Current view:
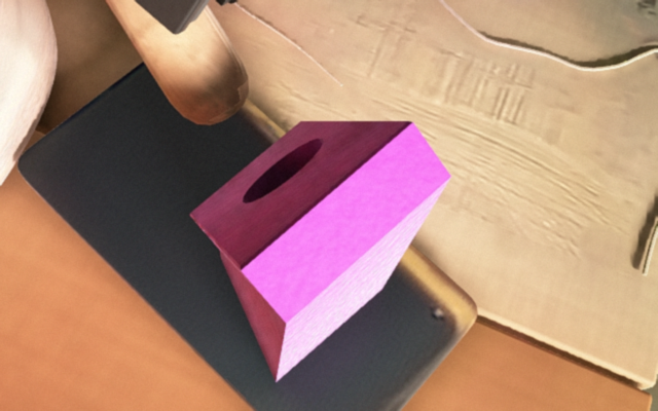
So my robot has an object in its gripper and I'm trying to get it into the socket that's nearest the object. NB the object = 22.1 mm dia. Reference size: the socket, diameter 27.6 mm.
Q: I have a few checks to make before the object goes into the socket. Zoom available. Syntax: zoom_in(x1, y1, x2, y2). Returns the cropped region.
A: zoom_in(150, 0, 430, 280)
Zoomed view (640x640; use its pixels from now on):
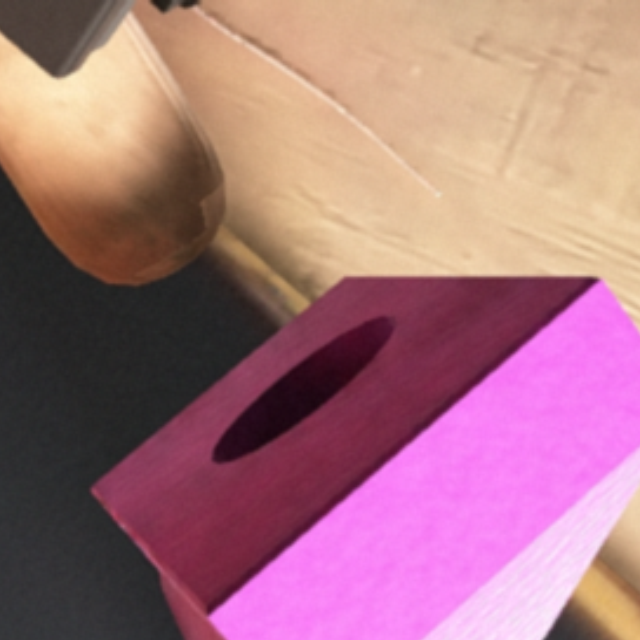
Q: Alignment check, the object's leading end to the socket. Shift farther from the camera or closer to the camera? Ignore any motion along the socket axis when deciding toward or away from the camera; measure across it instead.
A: closer
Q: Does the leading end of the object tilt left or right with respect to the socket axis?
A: left
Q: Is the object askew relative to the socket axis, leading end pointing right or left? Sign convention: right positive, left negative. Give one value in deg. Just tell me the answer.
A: -6
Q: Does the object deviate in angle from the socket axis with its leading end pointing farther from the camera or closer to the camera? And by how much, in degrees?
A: 3° farther
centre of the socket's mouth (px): (303,388)
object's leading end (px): (178,264)
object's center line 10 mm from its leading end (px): (132,192)
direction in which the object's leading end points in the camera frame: [0.49, 0.81, 0.33]
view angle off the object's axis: 81°
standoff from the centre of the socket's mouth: 20 mm
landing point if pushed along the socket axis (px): (280,391)
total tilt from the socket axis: 7°
